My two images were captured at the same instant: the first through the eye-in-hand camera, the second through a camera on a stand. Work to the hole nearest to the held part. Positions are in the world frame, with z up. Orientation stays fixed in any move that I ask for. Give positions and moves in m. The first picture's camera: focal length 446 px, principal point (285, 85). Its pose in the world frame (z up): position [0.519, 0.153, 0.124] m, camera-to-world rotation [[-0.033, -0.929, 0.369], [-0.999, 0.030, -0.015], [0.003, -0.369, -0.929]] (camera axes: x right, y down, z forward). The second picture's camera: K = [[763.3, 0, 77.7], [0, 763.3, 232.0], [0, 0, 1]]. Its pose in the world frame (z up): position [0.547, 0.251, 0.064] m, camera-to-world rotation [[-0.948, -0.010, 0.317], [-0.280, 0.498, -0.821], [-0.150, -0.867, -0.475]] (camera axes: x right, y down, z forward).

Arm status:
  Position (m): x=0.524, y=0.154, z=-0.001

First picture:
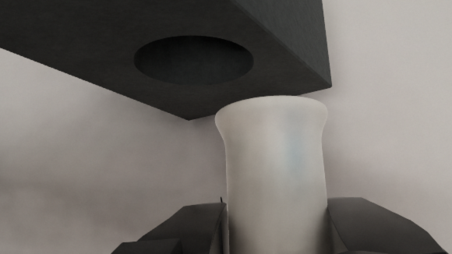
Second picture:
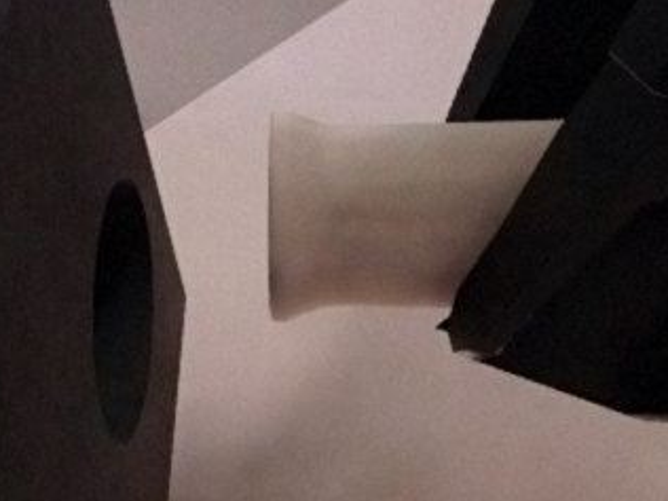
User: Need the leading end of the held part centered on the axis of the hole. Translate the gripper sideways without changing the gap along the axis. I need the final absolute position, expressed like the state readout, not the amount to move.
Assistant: x=0.523, y=0.175, z=-0.003
